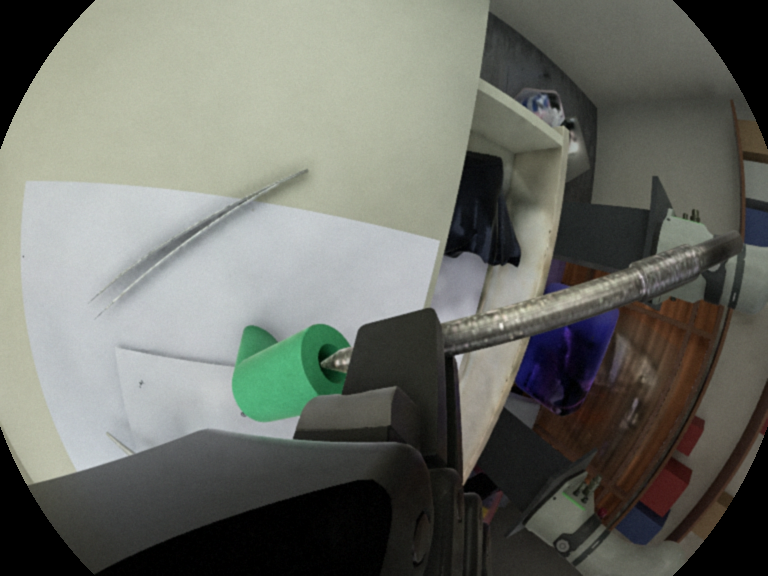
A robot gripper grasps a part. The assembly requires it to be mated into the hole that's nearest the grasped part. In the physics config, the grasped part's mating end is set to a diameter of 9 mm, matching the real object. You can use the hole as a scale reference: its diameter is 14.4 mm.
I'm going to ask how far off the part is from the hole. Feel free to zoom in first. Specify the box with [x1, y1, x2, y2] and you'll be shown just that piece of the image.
[270, 290, 390, 410]
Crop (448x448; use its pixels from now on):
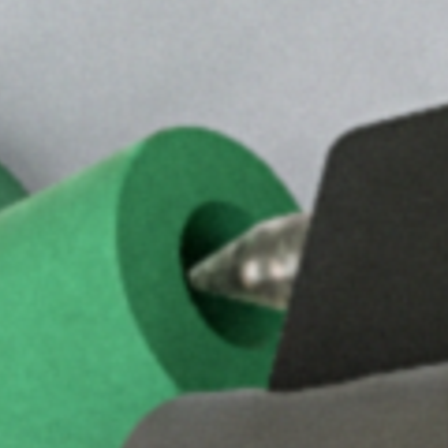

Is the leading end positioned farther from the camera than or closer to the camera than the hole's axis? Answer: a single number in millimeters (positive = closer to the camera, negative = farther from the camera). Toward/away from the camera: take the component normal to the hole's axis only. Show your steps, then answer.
Leading end at (193, 279), hole at (235, 274)
Gap along the axis ≈ 2.7 mm
Pushed straight in, it lands at (171, 287)
Its miss has a component of 64.2 px closer to the camera
Scale that way ≈ 7.21 px/mm
Offset = 64.2 / 7.21 = 8.9 mm
So: 8.9

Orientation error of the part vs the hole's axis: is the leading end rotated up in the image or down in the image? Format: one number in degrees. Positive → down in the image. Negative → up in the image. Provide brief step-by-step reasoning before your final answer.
Leading end at (193, 279)
10 mm back along its center line: (296, 261)
If it were straight, that would be at (282, 244)
The difference has a component of 20.7 px down in the image
At about 12.59 px/mm, that's 20.7 / 12.59 = 1.6 mm
Its tail end leans asin(1.6 / 10) = 9° that way, so its leading end points up in the image
So: -9

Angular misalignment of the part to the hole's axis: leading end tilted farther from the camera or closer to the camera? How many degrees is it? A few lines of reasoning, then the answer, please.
Leading end at (193, 279)
10 mm back along its center line: (296, 261)
If it were straight, that would be at (282, 244)
The difference has a component of 8.4 px farther from the camera
At about 7.31 px/mm, that's 8.4 / 7.31 = 1.1 mm
Its tail end leans asin(1.1 / 10) = 6° that way, so its leading end points closer to the camera
So: closer, 6°
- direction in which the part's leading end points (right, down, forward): [-0.92, 0.26, 0.31]
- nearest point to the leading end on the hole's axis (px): (256, 266)
